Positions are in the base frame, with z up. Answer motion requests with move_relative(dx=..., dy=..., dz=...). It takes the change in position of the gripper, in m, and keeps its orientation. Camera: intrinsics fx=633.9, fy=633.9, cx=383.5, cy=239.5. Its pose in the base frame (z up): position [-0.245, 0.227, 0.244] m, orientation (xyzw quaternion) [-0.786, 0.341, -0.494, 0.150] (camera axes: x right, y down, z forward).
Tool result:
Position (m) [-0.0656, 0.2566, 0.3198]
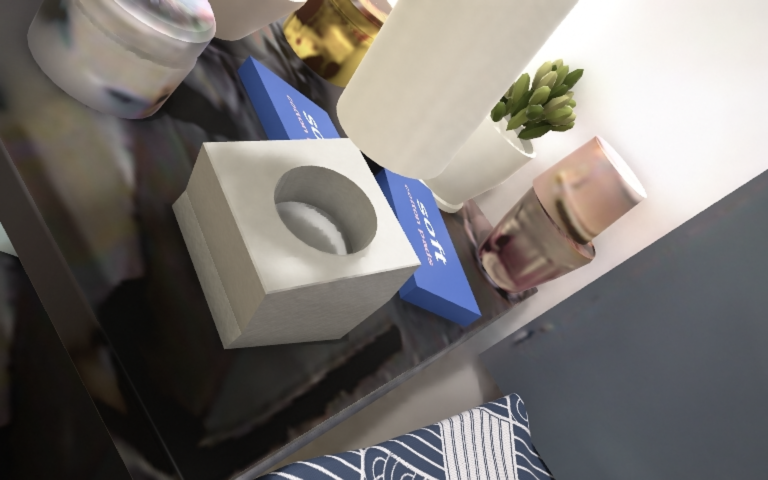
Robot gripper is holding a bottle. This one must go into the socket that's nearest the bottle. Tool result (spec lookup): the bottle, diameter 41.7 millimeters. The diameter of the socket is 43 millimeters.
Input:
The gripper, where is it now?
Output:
[-0.0656, 0.2566, 0.3198]
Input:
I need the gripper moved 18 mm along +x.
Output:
move_relative(dx=0.0180, dy=0.0000, dz=0.0000)
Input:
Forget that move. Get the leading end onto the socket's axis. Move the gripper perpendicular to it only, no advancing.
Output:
move_relative(dx=0.0013, dy=0.0052, dz=-0.0006)
